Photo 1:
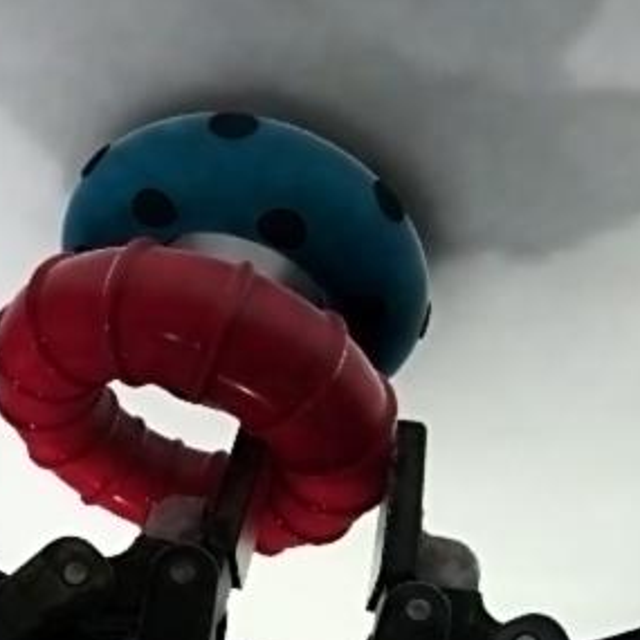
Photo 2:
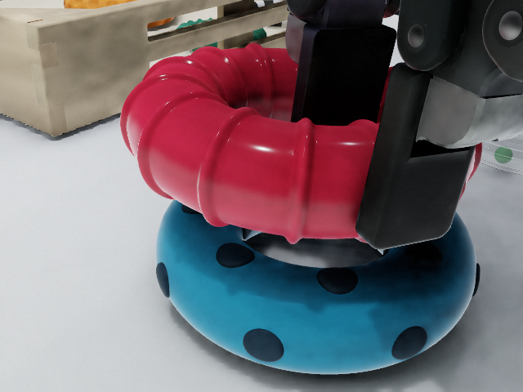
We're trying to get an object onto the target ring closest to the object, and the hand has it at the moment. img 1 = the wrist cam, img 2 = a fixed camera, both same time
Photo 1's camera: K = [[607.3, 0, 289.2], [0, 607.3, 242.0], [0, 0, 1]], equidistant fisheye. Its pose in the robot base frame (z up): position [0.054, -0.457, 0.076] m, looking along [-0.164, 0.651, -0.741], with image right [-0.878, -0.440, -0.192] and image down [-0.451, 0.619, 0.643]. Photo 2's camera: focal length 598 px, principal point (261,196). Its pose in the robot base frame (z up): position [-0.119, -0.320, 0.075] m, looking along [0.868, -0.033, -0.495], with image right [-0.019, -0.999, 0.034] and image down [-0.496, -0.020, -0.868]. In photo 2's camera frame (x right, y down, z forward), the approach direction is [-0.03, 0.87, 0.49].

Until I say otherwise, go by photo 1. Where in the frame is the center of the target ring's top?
(221,329)
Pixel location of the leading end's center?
(203,377)
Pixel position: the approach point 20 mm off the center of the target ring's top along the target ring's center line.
(198,396)
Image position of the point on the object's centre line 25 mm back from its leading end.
(169,462)
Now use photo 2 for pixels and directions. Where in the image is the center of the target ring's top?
(317,202)
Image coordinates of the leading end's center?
(293,173)
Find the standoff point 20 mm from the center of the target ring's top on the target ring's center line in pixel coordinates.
(322,141)
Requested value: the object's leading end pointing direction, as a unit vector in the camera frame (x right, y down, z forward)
[-0.09, 0.88, 0.46]
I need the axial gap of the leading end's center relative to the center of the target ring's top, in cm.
0.99 cm
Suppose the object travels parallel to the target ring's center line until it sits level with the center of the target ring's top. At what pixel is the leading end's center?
(291,203)
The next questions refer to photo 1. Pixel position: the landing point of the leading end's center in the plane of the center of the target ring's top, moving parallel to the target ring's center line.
(214,346)
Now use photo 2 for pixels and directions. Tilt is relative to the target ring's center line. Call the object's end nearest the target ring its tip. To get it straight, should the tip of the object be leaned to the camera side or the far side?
Lean it 2° to the far side.
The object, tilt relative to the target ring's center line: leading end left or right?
Left
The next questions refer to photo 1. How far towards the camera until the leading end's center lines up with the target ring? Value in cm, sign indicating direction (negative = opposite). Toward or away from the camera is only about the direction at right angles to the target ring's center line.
0.77
